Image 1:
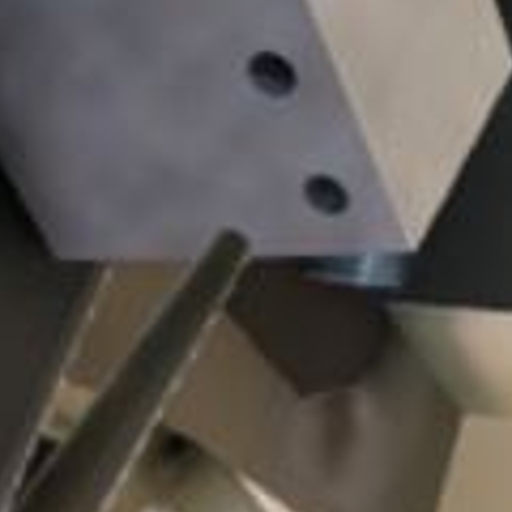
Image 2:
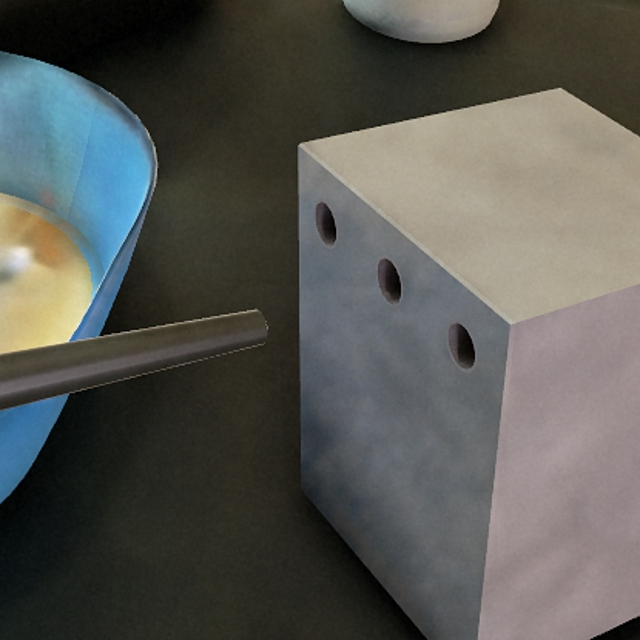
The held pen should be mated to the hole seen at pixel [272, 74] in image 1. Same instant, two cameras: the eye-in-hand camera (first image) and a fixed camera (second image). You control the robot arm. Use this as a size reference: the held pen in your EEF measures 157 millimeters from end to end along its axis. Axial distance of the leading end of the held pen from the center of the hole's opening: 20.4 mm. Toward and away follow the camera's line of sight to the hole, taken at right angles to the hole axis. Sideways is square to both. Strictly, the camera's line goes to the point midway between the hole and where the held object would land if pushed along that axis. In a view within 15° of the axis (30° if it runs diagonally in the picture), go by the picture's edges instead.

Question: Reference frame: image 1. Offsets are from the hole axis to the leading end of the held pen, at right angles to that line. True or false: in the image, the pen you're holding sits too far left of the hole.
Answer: False
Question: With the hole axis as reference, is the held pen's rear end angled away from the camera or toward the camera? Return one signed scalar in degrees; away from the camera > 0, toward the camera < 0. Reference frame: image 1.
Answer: -4
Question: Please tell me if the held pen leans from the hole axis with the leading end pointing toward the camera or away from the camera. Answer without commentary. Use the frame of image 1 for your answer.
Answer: Away
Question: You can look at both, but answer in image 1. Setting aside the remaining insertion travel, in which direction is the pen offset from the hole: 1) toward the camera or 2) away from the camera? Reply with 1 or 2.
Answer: 2
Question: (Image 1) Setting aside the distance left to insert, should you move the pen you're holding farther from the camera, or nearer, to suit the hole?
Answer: Nearer
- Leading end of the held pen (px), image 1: (235, 238)
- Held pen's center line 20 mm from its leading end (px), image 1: (140, 385)
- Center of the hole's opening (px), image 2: (389, 281)
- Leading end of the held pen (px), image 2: (267, 325)
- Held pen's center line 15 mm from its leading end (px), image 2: (141, 352)
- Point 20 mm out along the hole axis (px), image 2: (244, 322)
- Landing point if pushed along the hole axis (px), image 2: (419, 281)
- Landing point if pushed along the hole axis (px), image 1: (322, 124)
